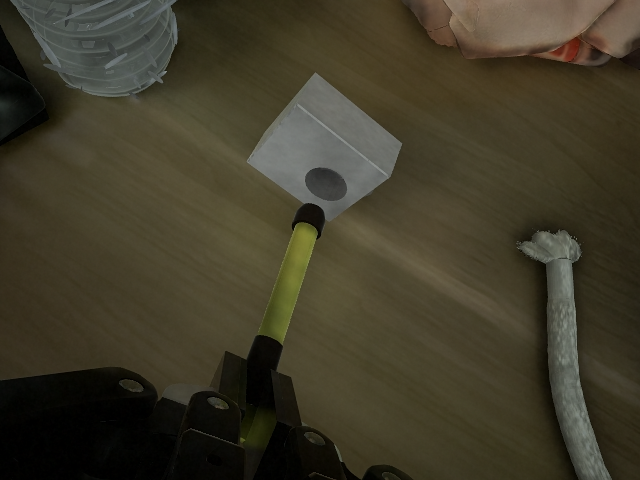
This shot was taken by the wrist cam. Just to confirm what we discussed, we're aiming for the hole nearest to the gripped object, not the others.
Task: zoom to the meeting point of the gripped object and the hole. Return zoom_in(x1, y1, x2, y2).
zoom_in(230, 120, 440, 330)
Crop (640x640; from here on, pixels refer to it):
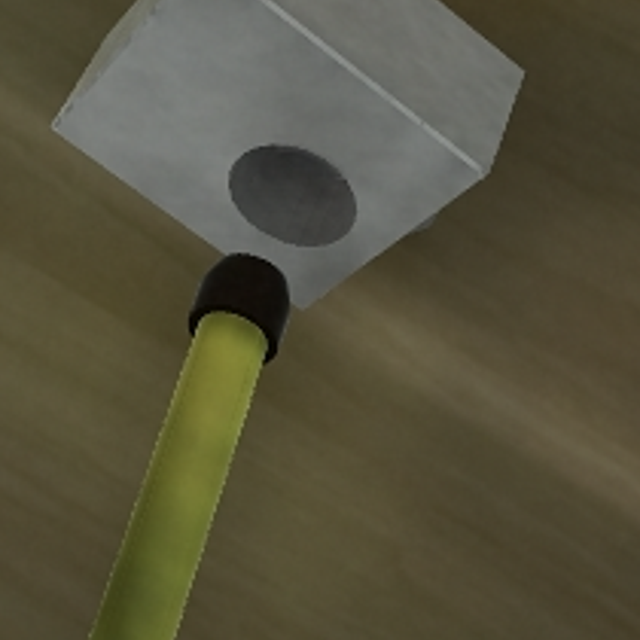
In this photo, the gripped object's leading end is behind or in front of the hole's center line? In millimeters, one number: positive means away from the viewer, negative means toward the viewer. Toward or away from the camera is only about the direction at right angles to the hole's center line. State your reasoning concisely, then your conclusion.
Leading end at [252, 280], hole at [292, 196]
Gap along the axis ≈ 18.4 mm
Pushed straight in, it lands at [297, 181]
Its miss has a component of 16.8 px toward the viewer
Scale that way ≈ 5.13 px/mm
Offset = 16.8 / 5.13 = 3.3 mm
Answer: -3.3
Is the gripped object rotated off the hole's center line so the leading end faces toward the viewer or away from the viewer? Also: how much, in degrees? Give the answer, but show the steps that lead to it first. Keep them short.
If it were straight, the gripped object would be seen about 51° from end-on
It's seen about 54° from end-on
Its rear end leans 54 - 51 = 3° away from the viewer, so its leading end points toward the viewer
Answer: 3° toward
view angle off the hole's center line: 48°
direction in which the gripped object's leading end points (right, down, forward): [0.32, -0.77, 0.55]
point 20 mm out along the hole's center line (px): [242, 305]
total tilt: 3°
